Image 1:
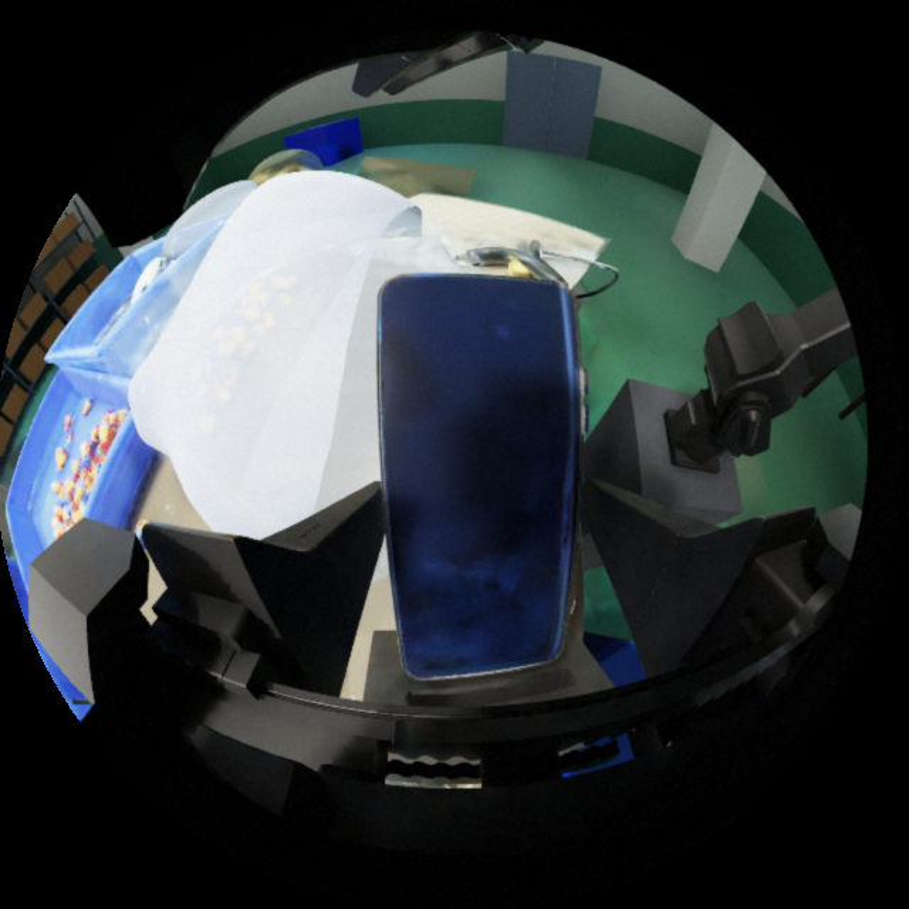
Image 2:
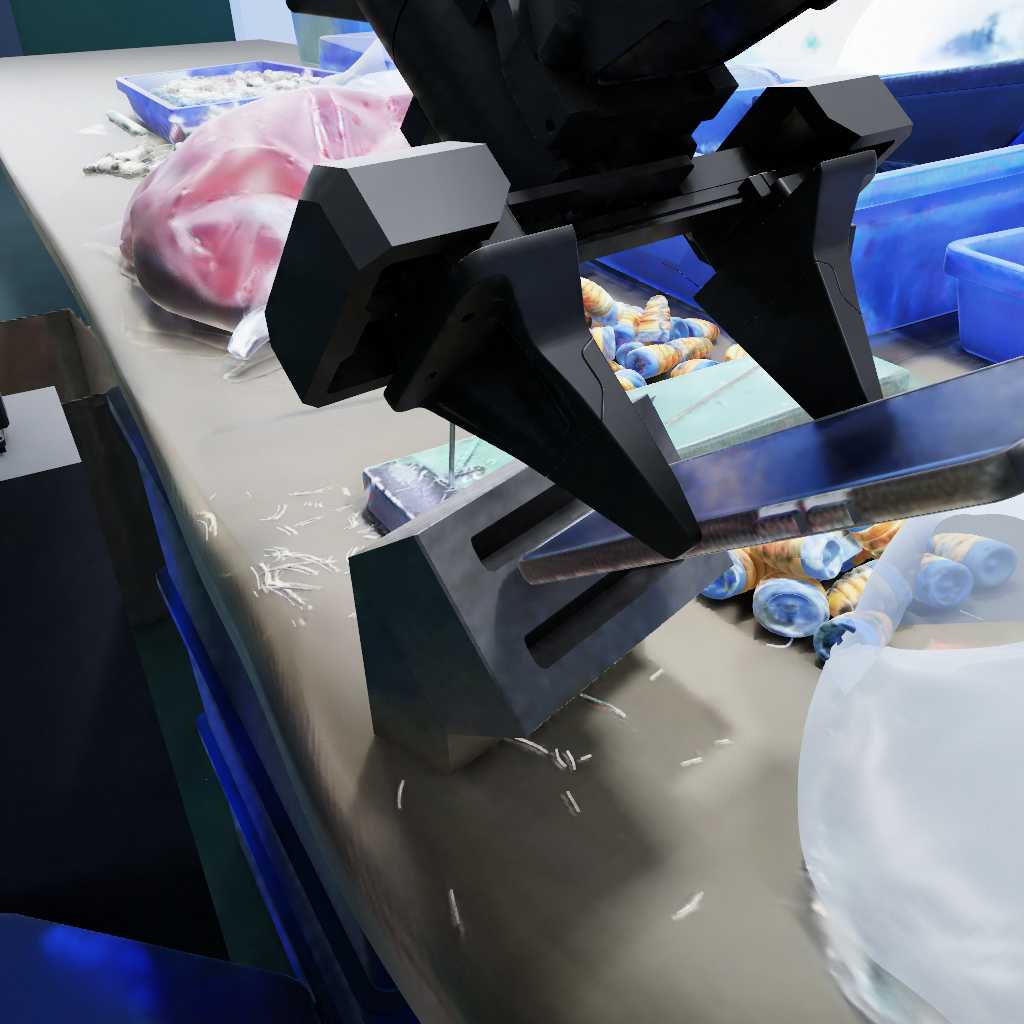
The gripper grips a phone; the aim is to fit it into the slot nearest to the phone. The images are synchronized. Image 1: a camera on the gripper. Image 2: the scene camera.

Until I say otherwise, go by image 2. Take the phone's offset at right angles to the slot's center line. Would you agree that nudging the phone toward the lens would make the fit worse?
No

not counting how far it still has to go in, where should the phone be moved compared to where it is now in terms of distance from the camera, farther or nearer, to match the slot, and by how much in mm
nearer, 4 mm

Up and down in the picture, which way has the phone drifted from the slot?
Down

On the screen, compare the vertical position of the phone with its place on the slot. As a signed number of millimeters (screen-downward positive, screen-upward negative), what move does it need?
-9 mm
